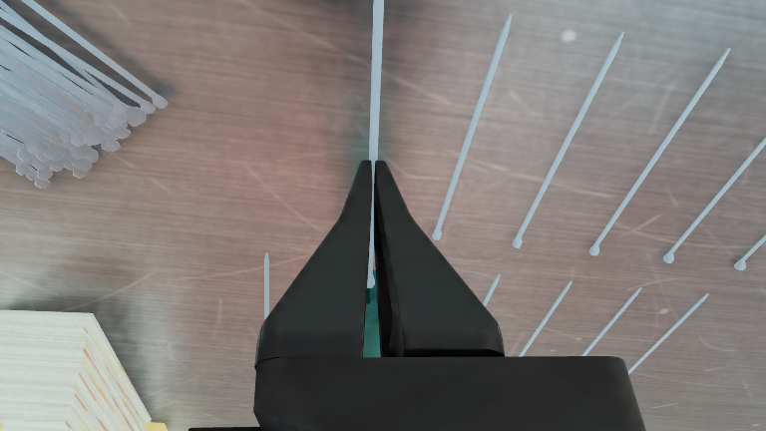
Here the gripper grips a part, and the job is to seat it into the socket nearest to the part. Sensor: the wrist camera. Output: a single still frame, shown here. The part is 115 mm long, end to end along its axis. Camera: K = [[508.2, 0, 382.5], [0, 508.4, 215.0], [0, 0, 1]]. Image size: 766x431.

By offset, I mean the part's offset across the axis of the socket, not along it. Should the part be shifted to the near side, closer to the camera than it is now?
Yes

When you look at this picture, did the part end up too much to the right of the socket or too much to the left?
right

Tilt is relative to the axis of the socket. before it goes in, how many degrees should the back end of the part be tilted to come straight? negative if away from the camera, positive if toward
+4°

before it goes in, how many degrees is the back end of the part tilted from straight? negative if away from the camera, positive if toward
-4°
